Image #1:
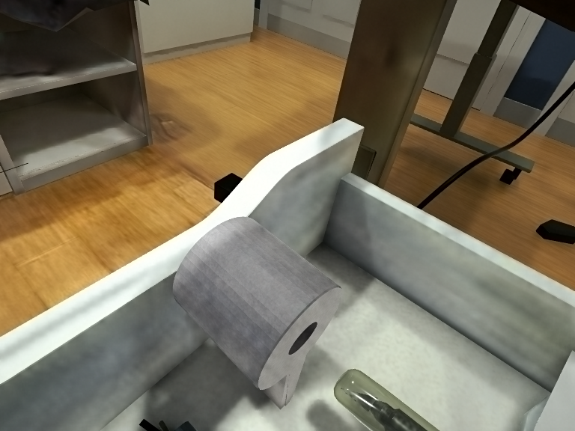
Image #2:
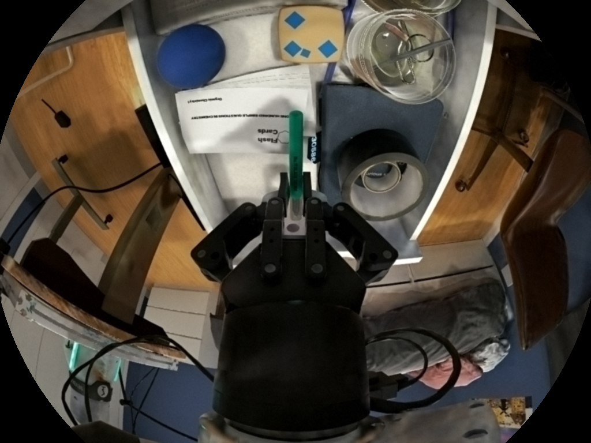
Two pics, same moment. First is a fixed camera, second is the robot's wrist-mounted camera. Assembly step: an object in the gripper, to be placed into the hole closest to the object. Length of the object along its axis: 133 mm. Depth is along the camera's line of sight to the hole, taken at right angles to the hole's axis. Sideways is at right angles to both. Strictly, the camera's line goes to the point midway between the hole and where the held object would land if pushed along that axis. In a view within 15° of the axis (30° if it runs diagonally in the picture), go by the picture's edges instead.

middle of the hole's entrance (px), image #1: (303, 338)
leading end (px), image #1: (340, 378)
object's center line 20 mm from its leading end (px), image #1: (394, 421)
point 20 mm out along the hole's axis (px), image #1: (346, 377)
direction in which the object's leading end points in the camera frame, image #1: [-0.73, -0.42, 0.53]
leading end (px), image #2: (296, 219)
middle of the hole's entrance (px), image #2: (293, 227)
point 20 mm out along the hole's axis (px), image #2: (292, 216)
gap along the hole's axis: 1.9 cm
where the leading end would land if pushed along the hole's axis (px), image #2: (296, 230)
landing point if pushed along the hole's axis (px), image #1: (298, 339)
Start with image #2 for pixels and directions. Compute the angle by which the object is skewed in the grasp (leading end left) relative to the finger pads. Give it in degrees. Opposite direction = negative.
0
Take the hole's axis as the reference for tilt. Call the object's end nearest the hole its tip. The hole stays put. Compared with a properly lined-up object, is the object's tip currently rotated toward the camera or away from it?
The tip is rotated 8° away from the camera.
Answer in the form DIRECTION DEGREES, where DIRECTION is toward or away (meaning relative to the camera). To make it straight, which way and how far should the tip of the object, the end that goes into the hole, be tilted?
toward 8
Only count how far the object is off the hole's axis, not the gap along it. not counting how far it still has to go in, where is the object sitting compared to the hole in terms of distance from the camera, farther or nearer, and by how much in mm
nearer, 3 mm
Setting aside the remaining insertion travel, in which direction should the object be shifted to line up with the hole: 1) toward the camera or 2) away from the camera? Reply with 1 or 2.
2
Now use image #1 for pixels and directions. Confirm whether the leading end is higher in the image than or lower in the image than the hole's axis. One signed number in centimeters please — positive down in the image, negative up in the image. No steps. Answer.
0.2
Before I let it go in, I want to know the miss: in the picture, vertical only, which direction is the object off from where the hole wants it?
Down
